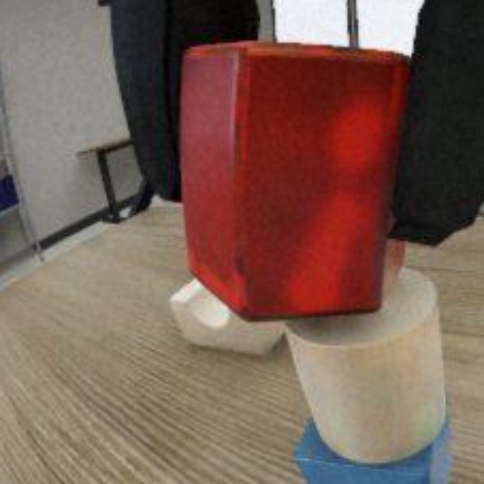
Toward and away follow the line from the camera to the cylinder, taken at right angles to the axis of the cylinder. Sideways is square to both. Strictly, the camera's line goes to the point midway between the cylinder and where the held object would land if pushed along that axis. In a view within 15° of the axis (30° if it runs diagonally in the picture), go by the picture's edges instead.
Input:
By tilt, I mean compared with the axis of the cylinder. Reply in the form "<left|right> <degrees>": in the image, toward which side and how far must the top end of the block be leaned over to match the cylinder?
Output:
left 11
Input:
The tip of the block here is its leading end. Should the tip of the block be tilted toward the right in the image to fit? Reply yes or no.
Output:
yes
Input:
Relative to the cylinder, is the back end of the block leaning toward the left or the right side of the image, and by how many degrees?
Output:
Toward the right side, 11 degrees
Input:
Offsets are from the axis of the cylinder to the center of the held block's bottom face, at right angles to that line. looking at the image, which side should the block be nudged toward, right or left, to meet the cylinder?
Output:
right
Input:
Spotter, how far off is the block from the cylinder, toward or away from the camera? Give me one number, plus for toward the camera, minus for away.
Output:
-6.9 mm
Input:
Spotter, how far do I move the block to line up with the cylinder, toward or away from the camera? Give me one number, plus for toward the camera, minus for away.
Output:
+6.9 mm
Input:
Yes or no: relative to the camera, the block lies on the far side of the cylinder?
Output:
Yes
